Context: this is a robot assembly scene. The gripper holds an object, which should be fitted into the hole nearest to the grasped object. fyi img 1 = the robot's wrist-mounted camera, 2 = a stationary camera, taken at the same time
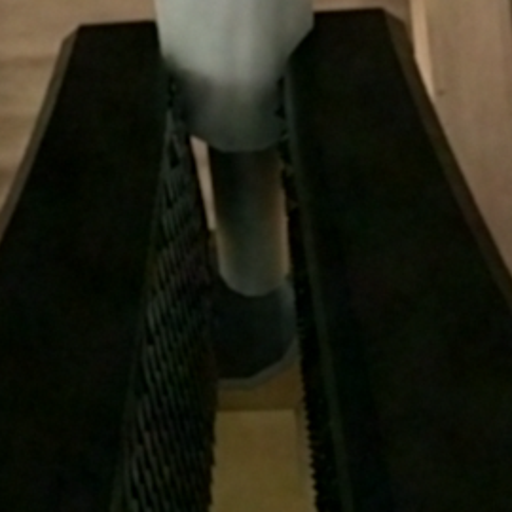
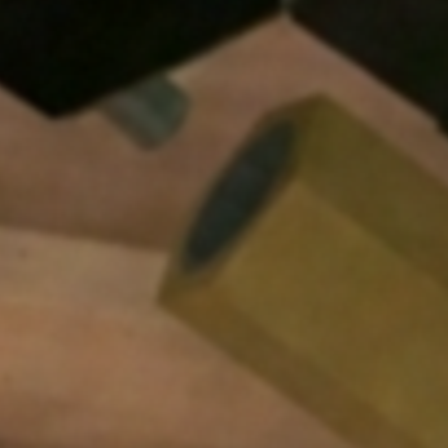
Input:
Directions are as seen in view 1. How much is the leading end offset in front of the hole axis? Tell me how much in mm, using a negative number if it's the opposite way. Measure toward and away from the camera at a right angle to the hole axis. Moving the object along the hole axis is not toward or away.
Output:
0
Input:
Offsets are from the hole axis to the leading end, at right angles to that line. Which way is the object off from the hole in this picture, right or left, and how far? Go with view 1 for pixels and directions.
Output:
Right, 2 mm
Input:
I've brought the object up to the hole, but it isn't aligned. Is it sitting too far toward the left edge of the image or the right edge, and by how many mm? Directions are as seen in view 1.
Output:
The right edge, 2 mm
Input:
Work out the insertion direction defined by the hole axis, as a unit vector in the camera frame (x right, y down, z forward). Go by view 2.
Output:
[0.78, 0.56, 0.28]
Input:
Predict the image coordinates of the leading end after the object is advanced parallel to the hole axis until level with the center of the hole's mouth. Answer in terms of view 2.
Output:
(240, 178)
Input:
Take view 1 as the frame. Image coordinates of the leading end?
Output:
(254, 266)
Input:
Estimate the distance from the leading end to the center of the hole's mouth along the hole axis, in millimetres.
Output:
6 mm
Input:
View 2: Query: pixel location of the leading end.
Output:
(168, 125)
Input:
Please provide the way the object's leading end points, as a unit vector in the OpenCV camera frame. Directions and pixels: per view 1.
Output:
[0.06, 0.61, 0.79]
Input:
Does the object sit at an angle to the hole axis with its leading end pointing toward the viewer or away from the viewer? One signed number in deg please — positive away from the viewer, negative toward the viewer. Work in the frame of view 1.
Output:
+6
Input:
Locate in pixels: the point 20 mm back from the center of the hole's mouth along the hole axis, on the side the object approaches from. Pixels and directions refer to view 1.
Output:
(212, 148)
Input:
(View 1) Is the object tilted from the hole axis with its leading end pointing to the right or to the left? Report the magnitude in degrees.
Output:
0°
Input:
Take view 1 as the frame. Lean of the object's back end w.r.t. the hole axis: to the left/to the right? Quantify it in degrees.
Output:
0°
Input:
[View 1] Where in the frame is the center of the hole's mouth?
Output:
(229, 315)
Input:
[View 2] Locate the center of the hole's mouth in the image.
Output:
(236, 197)
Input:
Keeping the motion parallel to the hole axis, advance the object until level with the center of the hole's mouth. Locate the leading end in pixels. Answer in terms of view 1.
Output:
(257, 311)
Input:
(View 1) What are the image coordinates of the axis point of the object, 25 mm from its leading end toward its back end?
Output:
(239, 62)
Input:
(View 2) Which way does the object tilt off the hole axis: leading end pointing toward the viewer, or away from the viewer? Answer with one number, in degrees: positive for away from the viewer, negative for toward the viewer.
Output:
+4
